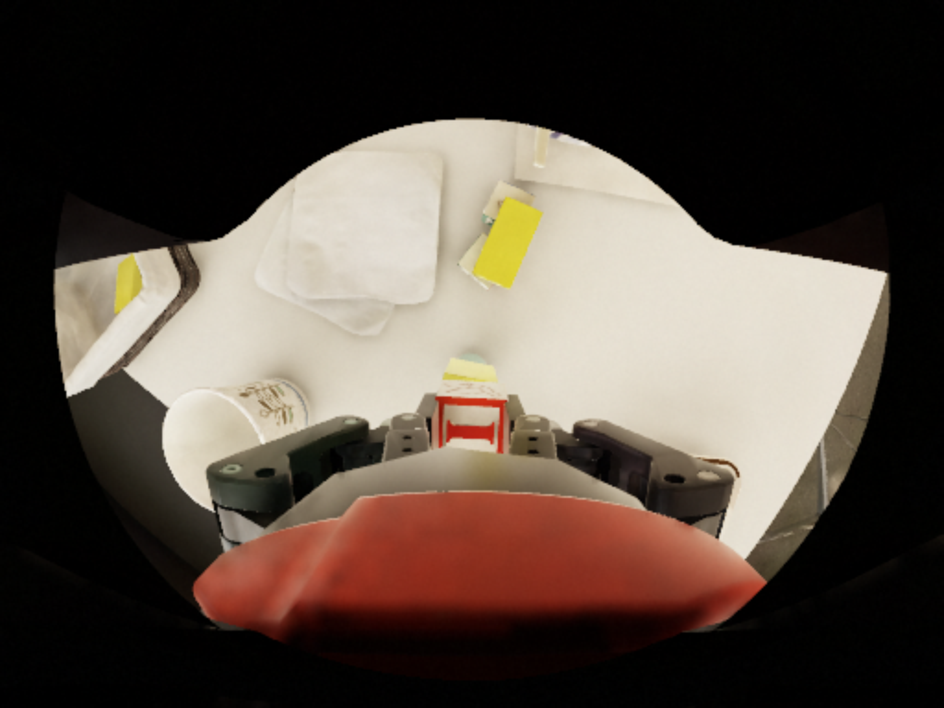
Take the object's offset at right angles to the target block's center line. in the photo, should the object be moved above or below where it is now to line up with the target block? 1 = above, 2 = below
2
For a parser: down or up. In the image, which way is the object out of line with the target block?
up
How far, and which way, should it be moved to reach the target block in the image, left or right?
3.3 mm left
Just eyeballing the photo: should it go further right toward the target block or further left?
It should go further left.
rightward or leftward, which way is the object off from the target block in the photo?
rightward
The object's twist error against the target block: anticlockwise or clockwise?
The twist error is anticlockwise.
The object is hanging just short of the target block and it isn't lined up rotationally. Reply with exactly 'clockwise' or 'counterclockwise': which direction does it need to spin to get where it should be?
clockwise
